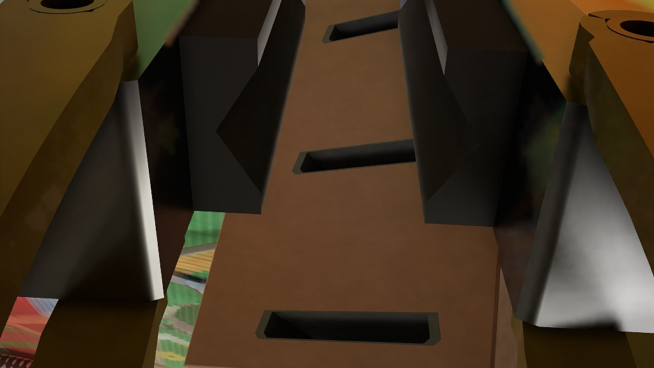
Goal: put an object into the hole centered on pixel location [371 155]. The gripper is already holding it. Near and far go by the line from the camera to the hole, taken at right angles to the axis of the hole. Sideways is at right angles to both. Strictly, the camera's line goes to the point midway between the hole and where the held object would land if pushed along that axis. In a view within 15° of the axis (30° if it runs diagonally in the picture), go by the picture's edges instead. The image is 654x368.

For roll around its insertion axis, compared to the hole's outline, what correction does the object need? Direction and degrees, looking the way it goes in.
Clockwise 10°
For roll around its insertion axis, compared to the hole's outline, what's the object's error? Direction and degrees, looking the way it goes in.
Counterclockwise 10°
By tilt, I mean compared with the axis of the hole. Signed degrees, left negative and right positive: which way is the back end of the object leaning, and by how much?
+29°
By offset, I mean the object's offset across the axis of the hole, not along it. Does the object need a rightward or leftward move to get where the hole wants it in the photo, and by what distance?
Leftward, 14.2 mm
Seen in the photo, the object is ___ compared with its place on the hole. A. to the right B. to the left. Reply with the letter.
A
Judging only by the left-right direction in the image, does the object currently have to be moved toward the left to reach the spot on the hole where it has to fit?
Yes
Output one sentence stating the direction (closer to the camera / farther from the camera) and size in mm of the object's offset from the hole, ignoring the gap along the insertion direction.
The object is 10.3 mm farther from the camera.
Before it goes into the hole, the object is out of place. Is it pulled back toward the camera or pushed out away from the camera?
Pushed out
